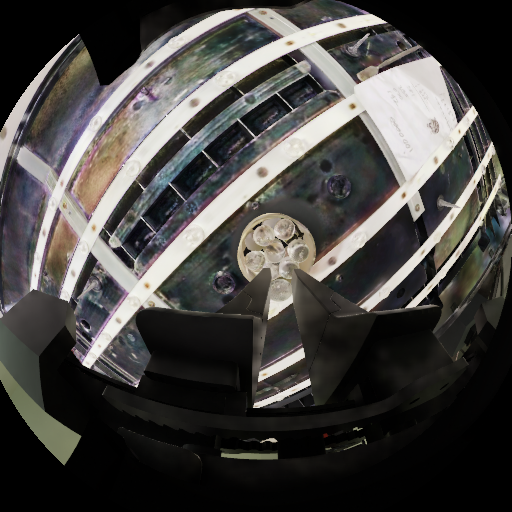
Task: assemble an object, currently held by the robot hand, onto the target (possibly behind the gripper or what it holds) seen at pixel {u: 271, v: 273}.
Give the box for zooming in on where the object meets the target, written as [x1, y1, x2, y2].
[230, 230, 330, 330]
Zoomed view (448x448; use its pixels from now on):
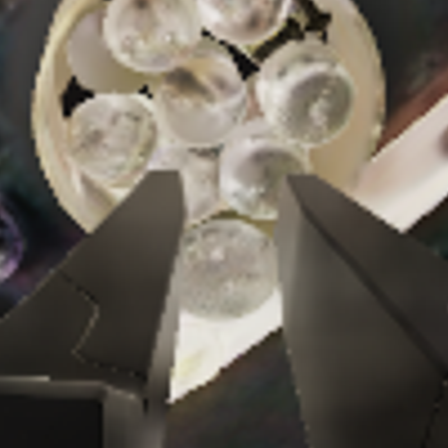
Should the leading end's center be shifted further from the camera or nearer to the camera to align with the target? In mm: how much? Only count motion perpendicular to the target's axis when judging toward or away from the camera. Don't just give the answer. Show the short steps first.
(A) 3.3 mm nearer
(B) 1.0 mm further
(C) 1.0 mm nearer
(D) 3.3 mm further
Leading end at (222, 268), target at (184, 193)
Gap along the axis ≈ 31.3 mm
Pushed straight on, it lands at (191, 172)
Its miss has a component of 17.6 px nearer to the camera
Scale that way ≈ 5.34 px/mm
Offset = 17.6 / 5.34 = 3.3 mm
Answer: D
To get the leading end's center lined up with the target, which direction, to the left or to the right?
Left
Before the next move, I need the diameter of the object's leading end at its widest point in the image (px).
116
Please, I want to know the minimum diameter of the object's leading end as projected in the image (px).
95
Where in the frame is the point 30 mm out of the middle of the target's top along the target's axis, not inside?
(210, 287)
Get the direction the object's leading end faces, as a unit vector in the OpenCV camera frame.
[0.02, -0.41, 0.91]
